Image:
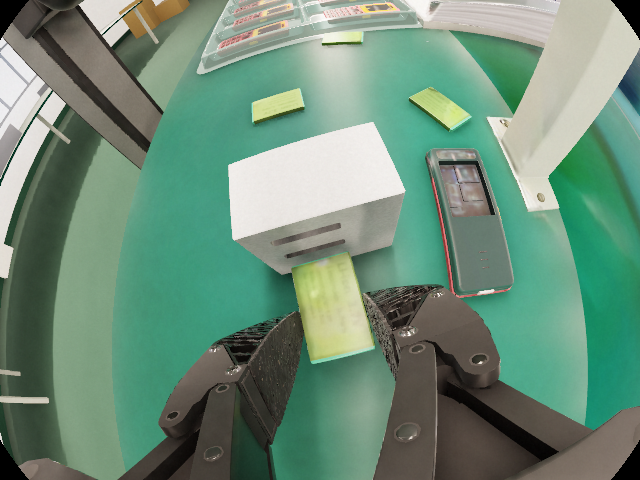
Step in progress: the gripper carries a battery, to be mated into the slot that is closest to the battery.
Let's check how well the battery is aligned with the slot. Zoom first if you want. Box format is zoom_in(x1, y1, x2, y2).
zoom_in(210, 180, 410, 380)
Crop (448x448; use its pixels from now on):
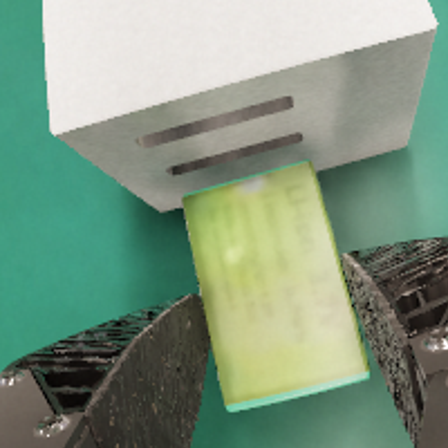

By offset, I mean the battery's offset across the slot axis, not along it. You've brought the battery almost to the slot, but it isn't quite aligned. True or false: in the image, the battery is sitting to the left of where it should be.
False

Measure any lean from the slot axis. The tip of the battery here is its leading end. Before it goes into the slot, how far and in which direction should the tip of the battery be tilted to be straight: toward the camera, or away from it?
4° toward the camera

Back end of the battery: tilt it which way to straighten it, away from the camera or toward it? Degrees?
Away from the camera, 4°

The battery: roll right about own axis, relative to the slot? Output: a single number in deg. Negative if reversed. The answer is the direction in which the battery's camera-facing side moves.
0

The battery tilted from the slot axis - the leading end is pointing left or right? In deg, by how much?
0°

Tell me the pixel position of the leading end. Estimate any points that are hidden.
[246, 179]

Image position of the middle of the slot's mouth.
[234, 154]

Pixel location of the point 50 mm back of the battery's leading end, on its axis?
[293, 372]

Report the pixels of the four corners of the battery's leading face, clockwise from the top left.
[179, 193], [311, 156], [313, 164], [185, 200]

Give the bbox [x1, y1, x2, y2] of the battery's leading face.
[179, 156, 313, 200]

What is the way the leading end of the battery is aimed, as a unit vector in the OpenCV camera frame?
[-0.22, -0.88, 0.43]

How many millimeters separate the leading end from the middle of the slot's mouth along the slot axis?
7 mm

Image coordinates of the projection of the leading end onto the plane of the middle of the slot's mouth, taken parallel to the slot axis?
[240, 153]
